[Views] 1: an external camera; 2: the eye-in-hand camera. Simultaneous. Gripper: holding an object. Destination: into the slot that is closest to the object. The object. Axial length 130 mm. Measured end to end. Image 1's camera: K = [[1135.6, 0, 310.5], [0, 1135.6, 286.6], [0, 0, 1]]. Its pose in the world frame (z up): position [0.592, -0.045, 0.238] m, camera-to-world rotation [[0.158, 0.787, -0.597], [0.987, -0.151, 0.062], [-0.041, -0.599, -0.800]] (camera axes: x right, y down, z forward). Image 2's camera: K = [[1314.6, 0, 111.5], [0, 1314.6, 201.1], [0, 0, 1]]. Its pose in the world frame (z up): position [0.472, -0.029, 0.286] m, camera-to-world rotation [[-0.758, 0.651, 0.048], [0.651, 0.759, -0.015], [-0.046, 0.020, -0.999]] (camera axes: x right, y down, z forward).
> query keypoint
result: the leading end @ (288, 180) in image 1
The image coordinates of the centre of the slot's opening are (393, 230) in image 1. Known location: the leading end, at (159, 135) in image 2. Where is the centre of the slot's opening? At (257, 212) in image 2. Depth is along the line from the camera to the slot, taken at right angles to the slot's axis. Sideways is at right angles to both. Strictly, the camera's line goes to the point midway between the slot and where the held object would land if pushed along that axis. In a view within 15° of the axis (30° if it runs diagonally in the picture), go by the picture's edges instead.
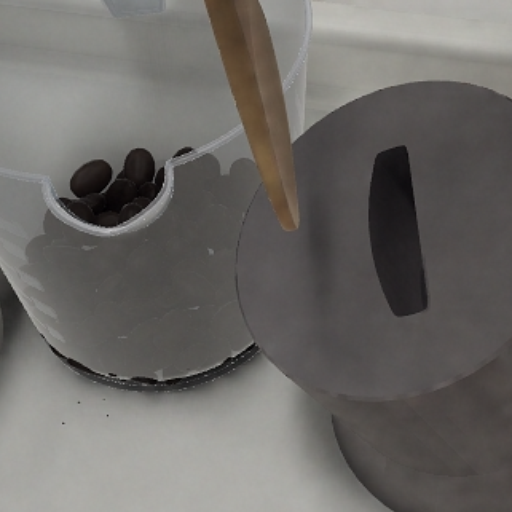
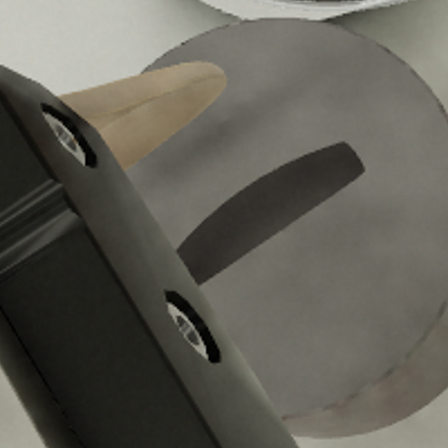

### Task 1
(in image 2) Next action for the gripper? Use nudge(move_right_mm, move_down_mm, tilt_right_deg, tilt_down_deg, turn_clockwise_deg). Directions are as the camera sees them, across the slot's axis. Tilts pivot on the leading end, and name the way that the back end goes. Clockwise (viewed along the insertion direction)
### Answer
nudge(6.6, 5.5, -3, -16, 0)
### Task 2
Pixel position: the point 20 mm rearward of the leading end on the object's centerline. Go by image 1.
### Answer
(265, 115)
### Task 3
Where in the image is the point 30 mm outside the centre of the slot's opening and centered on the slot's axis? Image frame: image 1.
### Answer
(326, 142)
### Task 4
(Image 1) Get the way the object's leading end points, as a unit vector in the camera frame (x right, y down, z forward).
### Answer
[0.15, 0.38, 0.91]
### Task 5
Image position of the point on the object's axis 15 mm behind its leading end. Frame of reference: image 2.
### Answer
(127, 136)
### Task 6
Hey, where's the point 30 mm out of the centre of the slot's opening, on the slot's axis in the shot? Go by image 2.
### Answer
(199, 164)
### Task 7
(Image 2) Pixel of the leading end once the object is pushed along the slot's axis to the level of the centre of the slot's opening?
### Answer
(216, 181)
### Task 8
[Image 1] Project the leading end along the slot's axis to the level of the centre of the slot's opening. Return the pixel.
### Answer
(353, 255)
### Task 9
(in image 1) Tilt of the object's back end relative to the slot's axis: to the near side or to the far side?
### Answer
near side
